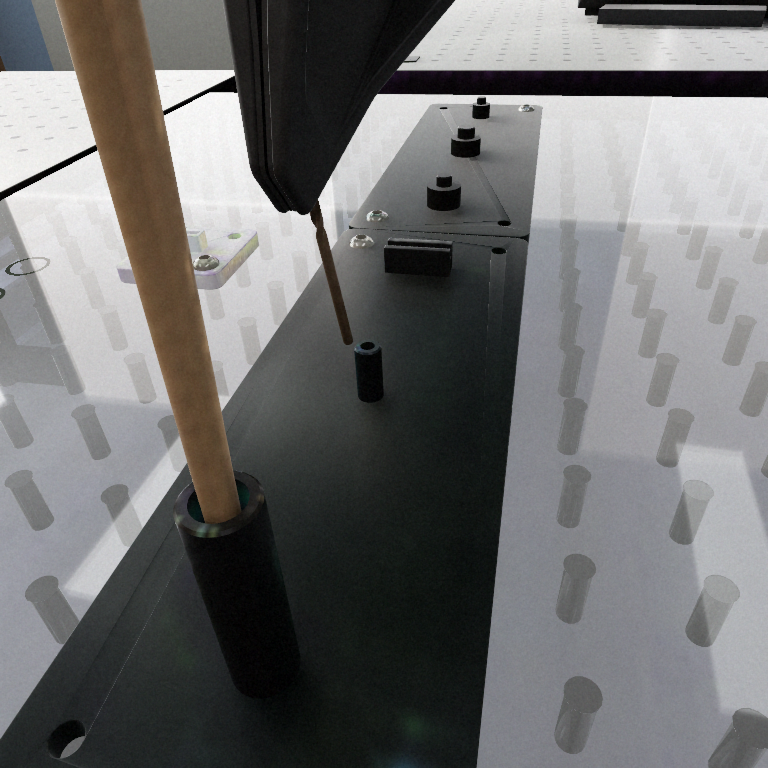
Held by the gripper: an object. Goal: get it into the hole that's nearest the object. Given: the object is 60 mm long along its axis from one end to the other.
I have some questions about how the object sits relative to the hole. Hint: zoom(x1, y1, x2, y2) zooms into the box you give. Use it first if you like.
zoom(300, 170, 500, 370)
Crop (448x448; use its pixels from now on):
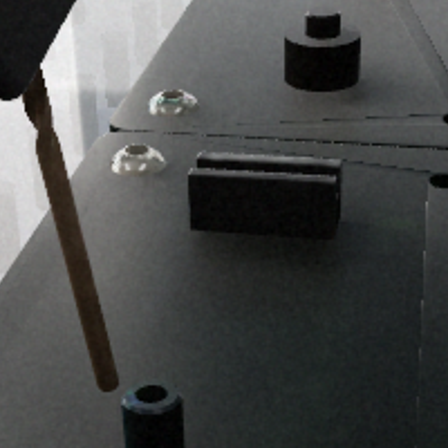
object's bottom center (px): (108, 385)

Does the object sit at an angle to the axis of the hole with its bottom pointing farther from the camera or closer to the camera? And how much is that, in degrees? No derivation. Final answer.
farther, 9°

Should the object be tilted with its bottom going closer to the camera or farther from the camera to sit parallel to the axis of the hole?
closer
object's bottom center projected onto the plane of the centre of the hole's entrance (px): (110, 406)

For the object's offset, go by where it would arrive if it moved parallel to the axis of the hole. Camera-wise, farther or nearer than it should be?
Nearer

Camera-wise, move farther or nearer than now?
Farther
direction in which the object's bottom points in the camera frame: [0.14, 0.68, 0.72]

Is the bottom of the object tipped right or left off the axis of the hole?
right

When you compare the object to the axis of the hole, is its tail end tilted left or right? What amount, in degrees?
left, 7°
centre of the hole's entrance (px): (151, 394)
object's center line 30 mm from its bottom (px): (45, 136)
